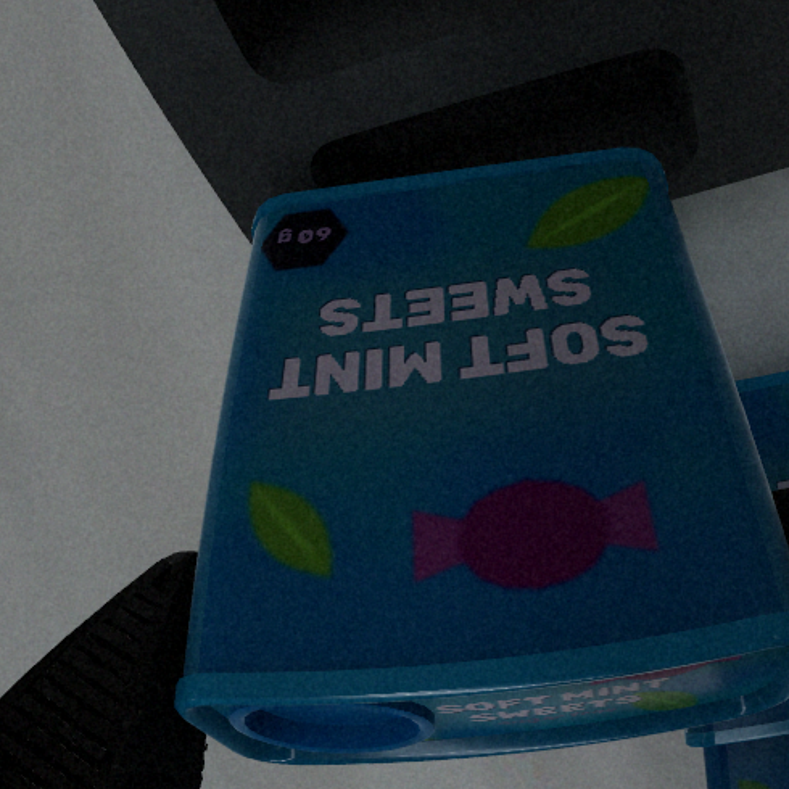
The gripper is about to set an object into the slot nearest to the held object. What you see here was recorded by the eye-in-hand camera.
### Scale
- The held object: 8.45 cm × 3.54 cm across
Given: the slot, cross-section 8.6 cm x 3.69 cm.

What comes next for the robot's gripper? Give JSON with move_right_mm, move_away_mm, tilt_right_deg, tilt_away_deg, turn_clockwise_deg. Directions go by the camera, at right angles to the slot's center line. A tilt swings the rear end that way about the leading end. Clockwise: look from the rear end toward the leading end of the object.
{"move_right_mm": 11.7, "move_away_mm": -2.5, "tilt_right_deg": 1, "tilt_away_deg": 4, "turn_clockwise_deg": -10}
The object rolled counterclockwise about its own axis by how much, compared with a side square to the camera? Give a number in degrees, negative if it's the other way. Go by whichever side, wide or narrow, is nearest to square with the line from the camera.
5.2
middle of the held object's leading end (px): [463, 237]
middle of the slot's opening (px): [507, 158]
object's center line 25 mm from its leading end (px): [469, 326]
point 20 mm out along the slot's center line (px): [517, 219]
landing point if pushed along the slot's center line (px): [457, 173]
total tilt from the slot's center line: 3.6 degrees
